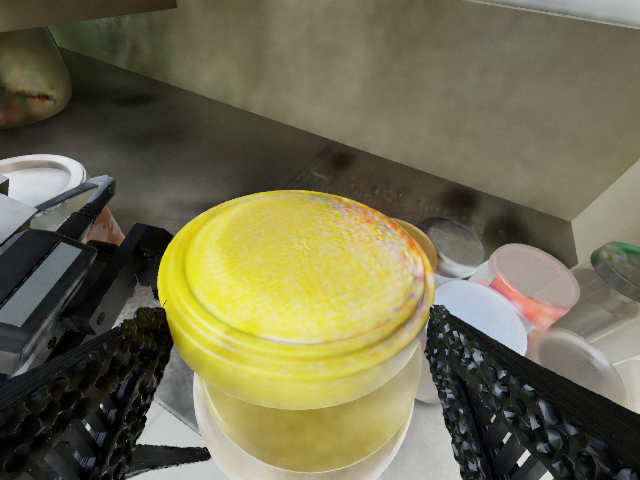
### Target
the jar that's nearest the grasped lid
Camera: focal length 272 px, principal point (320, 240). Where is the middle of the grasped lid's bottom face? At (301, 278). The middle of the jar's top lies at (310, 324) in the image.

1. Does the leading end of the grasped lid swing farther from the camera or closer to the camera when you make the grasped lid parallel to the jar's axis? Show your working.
Leading end at (301, 278)
20 mm back along its center line: (303, 246)
If it were straight, that would be at (302, 253)
The difference has a component of 7.0 px farther from the camera
At about 1.75 px/mm, that's 7.0 / 1.75 = 4.0 mm
Its top leans asin(4.0 / 20) = 12° that way, so its leading end points closer to the camera
So: Farther
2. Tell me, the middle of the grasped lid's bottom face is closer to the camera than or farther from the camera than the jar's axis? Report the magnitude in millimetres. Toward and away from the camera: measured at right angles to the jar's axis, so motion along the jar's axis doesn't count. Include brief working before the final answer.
Leading end at (301, 278), jar at (310, 324)
Gap along the axis ≈ 14.3 mm
Pushed straight on, it lands at (300, 293)
Its miss has a component of 30.1 px farther from the camera
Scale that way ≈ 1.79 px/mm
Offset = 30.1 / 1.79 = 16.8 mm
So: Farther, 16.8 mm
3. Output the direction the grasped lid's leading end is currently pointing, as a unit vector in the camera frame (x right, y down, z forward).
[-0.09, 0.80, 0.59]
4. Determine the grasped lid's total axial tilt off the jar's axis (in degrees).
12 degrees
